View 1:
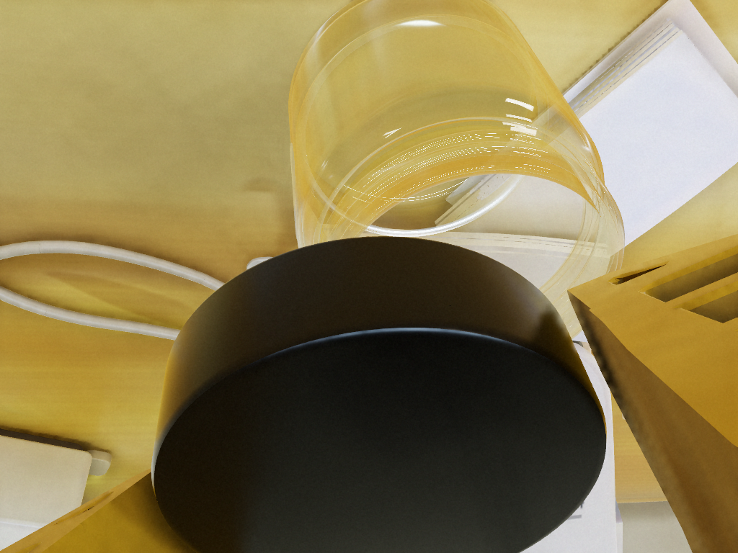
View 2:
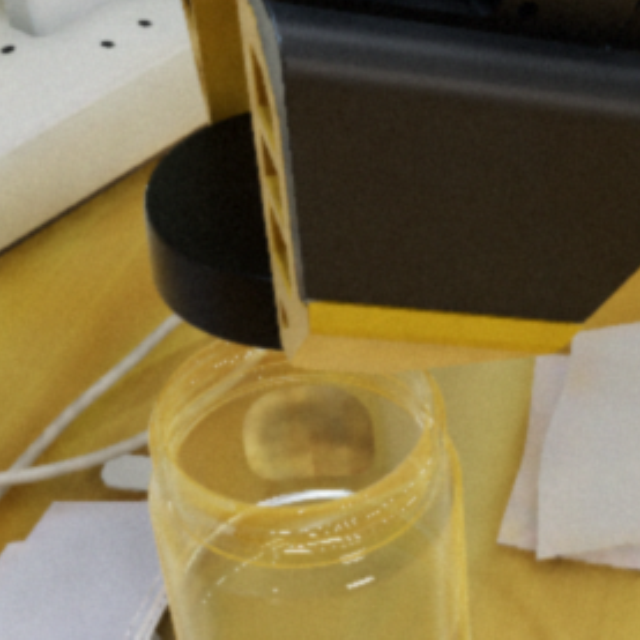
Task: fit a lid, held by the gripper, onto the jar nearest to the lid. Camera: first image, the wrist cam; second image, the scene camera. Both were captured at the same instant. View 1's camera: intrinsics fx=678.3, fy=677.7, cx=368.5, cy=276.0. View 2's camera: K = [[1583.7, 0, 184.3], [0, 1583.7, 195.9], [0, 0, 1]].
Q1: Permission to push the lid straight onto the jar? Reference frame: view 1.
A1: Not yet. Swing the lid's back end 3° farther from the camera, pivoting on its leading end. Shift the lid 16 mm right and 4 mm farther from the camera. Then slide it straight on.
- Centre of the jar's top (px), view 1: (472, 290)
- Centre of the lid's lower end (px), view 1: (372, 391)
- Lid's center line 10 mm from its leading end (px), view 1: (382, 460)
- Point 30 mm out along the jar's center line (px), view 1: (534, 476)
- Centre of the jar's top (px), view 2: (293, 409)
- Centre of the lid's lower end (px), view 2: (312, 256)
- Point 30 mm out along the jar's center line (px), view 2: (273, 252)
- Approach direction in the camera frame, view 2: [0.14, 0.82, 0.56]
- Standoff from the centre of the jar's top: 17 mm
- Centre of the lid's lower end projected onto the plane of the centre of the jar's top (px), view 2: (321, 340)
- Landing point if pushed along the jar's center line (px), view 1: (358, 296)
